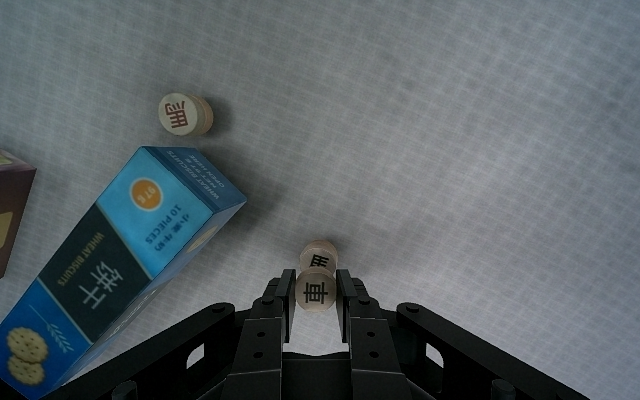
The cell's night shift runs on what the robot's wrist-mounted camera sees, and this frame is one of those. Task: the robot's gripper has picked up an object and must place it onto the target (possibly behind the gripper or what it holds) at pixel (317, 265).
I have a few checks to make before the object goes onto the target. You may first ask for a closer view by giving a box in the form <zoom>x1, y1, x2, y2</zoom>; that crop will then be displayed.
<zoom>260, 230, 360, 330</zoom>
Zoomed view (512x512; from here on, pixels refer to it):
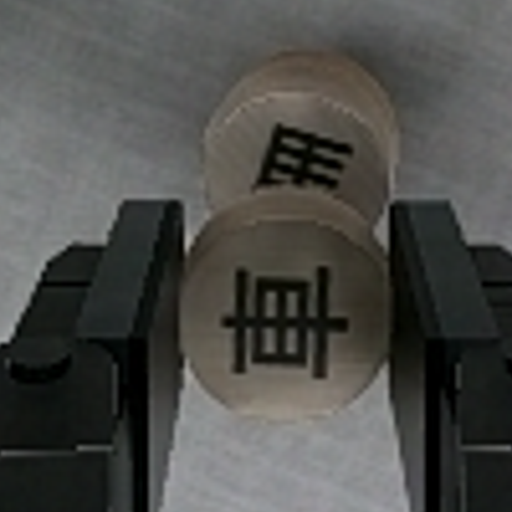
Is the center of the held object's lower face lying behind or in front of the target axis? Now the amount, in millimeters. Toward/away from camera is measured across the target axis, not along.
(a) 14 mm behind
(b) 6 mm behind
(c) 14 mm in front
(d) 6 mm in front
b
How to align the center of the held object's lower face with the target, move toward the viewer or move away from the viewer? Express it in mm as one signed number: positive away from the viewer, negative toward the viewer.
-6
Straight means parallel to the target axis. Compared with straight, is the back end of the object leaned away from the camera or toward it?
Toward the camera
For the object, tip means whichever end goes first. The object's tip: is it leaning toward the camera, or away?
away
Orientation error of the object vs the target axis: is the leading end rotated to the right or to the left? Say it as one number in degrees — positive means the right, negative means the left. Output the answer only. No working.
-2.7
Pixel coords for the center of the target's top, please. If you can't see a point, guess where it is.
(295, 182)
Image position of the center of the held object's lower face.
(286, 283)
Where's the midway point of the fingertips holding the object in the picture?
(286, 309)
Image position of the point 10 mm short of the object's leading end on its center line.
(285, 320)
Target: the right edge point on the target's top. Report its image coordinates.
(390, 195)
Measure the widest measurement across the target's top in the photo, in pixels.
192 px
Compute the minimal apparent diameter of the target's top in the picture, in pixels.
173 px
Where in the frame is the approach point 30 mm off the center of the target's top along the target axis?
(276, 318)
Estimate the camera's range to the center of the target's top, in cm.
17.7 cm
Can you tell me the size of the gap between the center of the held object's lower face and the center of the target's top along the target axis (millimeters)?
14 mm
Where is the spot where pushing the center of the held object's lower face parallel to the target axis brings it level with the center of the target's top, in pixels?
(294, 222)
